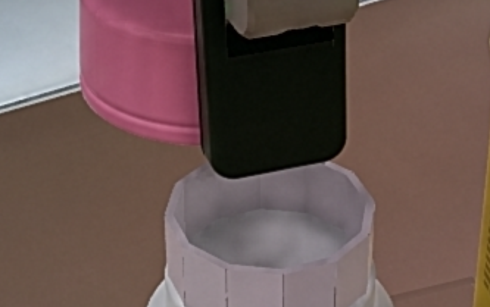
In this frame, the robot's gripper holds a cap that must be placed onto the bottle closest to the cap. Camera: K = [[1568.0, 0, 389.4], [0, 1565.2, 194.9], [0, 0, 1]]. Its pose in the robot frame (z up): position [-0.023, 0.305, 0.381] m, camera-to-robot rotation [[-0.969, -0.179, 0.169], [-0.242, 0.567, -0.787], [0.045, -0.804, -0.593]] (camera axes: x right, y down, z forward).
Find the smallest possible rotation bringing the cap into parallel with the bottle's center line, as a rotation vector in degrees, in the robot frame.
[-4, 1, 0]
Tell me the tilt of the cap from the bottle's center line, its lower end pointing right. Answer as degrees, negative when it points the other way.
-2
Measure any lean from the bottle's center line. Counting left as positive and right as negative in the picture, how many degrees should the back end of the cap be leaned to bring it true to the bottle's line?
2°
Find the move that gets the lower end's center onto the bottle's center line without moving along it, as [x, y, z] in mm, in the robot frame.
[-15.5, 12.1, 0.0]
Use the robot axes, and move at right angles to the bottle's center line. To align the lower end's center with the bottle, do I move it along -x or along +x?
-x
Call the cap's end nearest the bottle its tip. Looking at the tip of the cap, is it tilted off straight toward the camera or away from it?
Toward
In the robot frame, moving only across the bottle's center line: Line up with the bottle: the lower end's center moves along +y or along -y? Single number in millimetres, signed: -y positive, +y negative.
-12
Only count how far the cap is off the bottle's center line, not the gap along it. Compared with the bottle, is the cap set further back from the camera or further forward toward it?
Further back
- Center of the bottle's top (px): (270, 208)
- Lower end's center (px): (202, 87)
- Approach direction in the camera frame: [-0.04, 0.80, 0.59]
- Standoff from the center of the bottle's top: 13 mm
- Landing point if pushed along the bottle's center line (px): (204, 150)
